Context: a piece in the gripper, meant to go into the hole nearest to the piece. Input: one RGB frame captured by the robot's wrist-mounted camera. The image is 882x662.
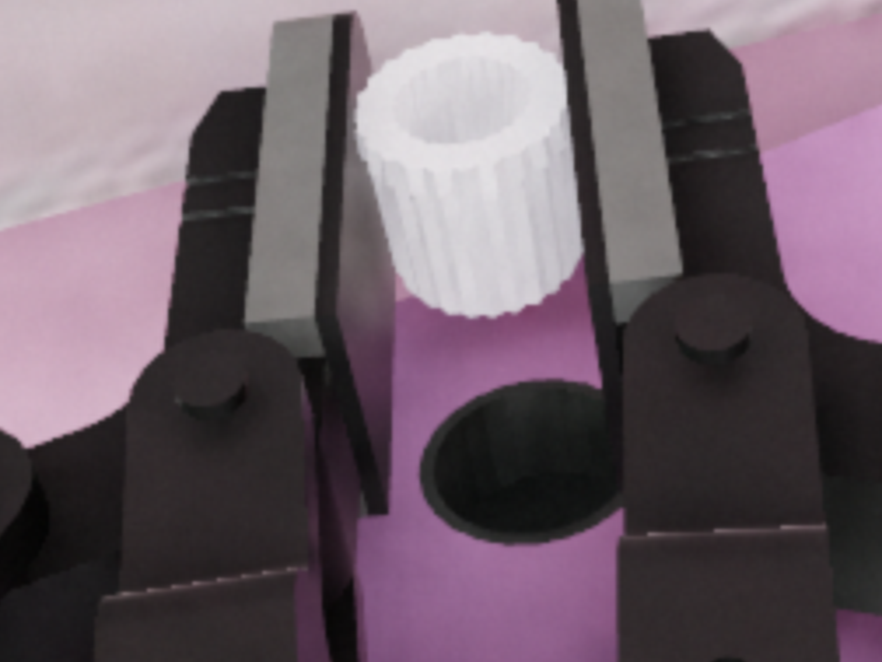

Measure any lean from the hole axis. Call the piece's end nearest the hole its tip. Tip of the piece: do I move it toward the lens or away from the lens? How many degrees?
Toward the lens, 3°
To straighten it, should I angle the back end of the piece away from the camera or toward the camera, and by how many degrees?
Away from the camera, 3 degrees
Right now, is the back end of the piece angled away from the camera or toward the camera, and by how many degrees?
Toward the camera, 3 degrees
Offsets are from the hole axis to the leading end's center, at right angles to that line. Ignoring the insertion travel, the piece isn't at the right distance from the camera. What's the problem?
It's too far from the camera.
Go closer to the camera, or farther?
Closer.
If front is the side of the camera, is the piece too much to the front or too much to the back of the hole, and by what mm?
Too much to the back, 7.9 mm.
